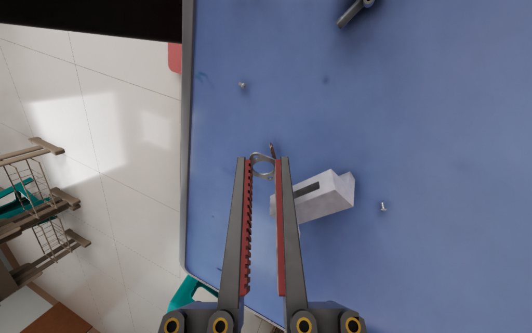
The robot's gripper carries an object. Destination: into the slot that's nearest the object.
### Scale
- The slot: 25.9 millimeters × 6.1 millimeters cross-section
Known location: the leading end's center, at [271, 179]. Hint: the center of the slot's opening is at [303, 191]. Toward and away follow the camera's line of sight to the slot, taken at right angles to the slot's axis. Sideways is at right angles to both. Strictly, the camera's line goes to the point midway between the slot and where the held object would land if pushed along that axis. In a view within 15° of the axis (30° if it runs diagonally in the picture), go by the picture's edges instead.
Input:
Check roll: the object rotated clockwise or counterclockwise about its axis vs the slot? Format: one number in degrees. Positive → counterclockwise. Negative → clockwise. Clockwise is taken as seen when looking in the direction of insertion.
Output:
1
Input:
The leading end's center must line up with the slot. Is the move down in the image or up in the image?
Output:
up
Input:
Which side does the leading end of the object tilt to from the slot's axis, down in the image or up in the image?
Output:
down
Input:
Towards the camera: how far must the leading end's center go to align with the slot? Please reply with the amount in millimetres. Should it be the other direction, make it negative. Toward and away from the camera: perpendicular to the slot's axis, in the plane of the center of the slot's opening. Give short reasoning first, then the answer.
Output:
Leading end at [271, 179], slot at [303, 191]
Gap along the axis ≈ 19.0 mm
Pushed straight in, it lands at [288, 192]
Its miss has a component of 11.1 px farther from the camera
Scale that way ≈ 0.96 px/mm
Offset = 11.1 / 0.96 = 11.6 mm
=> 11.6
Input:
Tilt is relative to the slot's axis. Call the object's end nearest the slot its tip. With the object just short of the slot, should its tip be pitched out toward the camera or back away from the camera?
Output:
Out toward the camera
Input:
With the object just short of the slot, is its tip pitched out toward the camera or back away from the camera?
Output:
Back away from the camera
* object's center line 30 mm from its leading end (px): [253, 153]
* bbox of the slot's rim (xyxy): [288, 181, 319, 201]
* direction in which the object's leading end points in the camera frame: [0.38, 0.57, 0.73]
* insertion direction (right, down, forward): [0.67, 0.51, 0.54]
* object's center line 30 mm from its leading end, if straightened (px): [240, 156]
